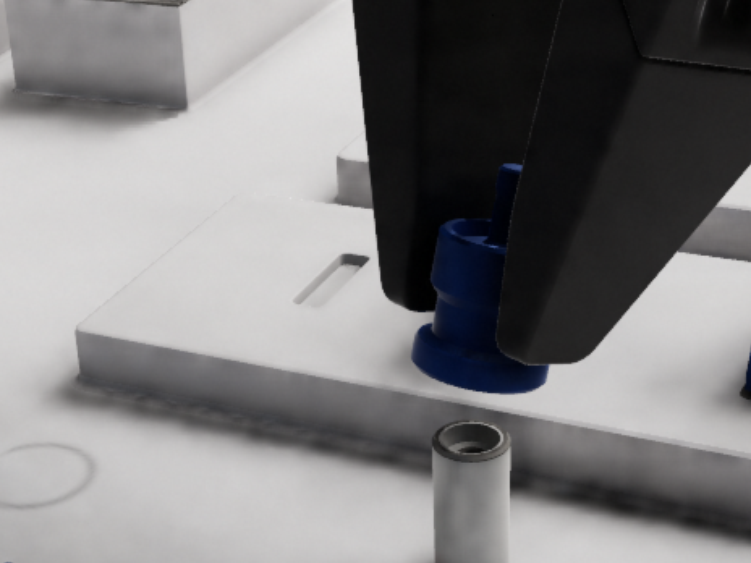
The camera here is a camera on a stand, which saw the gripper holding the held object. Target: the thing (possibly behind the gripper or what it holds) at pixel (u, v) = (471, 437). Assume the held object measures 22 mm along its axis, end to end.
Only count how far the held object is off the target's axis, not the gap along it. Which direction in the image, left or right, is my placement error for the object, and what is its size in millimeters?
Right, 0.7 mm

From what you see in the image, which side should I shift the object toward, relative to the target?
The left

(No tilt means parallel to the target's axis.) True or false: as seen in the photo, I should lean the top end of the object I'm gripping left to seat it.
True

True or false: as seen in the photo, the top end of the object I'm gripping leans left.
False

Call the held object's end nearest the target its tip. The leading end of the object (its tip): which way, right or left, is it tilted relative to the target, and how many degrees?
Left, 11°

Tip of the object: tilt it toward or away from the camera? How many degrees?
Away, 11°

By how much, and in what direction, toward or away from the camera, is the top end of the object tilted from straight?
11° away from the camera

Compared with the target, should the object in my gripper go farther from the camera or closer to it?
It should go closer to the camera.

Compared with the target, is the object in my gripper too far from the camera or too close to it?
It's too far from the camera.
